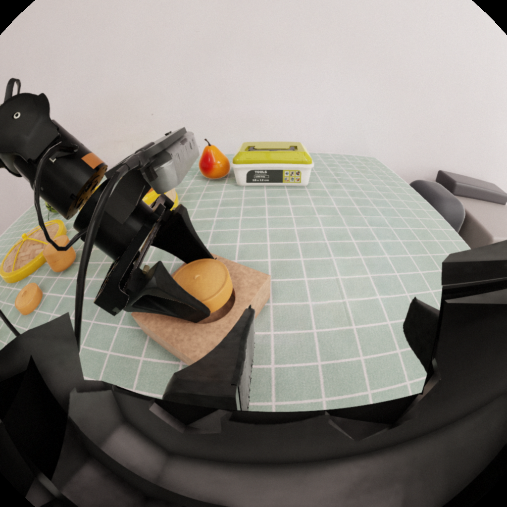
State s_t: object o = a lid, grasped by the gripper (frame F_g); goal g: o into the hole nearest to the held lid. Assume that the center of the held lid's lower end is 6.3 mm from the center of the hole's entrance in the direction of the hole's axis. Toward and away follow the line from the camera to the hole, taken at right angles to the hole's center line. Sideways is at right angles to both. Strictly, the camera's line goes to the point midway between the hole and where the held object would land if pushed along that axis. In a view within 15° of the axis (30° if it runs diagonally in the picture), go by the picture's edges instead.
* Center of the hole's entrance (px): (205, 298)
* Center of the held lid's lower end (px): (203, 291)
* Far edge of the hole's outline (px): (199, 277)
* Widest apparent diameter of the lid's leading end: 59 px
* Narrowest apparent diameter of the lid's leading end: 43 px
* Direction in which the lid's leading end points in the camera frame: [0.16, 0.75, 0.65]
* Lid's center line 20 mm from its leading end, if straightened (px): (199, 277)
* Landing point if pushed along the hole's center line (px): (204, 295)
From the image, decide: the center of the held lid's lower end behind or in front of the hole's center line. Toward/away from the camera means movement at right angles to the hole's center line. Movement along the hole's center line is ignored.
Behind
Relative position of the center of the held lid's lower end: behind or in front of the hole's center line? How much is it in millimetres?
Behind, 4.2 mm
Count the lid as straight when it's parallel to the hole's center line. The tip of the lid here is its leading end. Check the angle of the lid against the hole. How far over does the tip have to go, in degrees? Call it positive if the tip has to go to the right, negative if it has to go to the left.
-6°
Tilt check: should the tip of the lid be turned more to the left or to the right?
left
